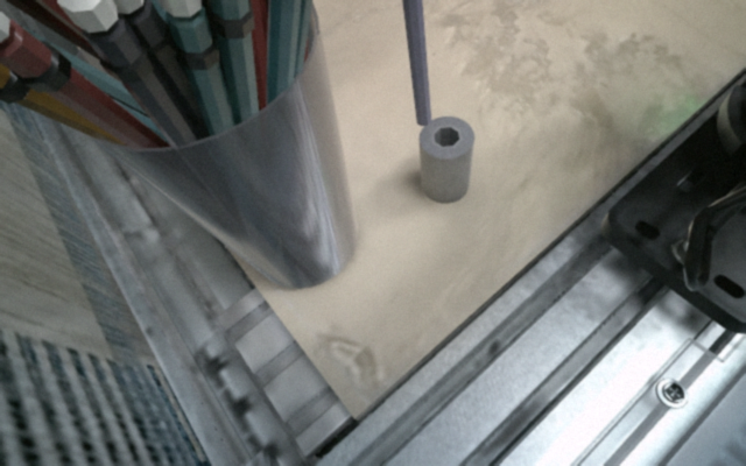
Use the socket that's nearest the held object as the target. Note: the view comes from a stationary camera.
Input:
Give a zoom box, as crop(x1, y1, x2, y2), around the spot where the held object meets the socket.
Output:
crop(330, 50, 470, 190)
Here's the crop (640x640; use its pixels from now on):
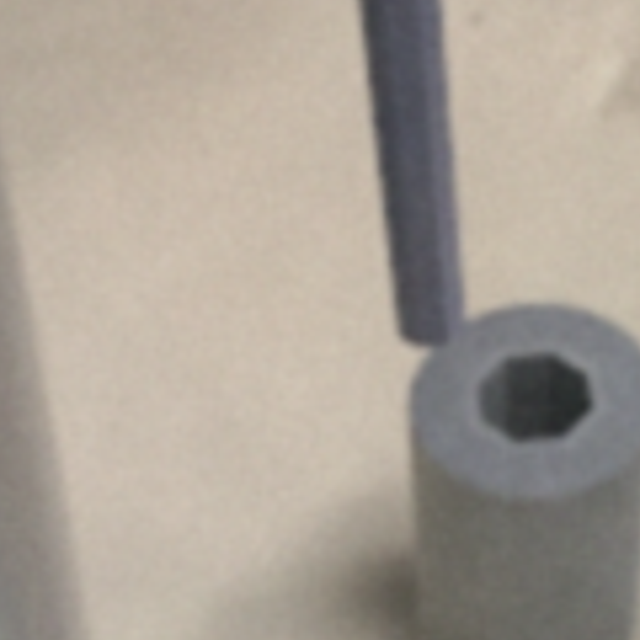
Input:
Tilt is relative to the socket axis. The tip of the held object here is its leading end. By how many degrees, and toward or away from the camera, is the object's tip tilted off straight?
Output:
3 degrees, toward the camera.
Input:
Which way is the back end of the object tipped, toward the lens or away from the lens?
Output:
Away from the lens
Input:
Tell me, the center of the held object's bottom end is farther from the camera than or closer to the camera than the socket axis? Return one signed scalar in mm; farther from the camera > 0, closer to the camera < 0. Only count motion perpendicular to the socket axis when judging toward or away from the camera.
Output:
-4
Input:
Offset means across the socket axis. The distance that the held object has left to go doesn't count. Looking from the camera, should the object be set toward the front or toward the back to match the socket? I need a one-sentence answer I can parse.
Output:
It should be set toward the back.
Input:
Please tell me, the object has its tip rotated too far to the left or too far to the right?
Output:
Too far to the right.
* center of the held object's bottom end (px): x=431, y=327
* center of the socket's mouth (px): x=534, y=397
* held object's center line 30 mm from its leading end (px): x=406, y=74
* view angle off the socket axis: 40°
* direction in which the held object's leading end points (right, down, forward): [0.17, 0.51, 0.84]
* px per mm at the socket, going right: 9.5
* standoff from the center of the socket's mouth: 16 mm
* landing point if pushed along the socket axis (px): x=435, y=430
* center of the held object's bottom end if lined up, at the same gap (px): x=537, y=291
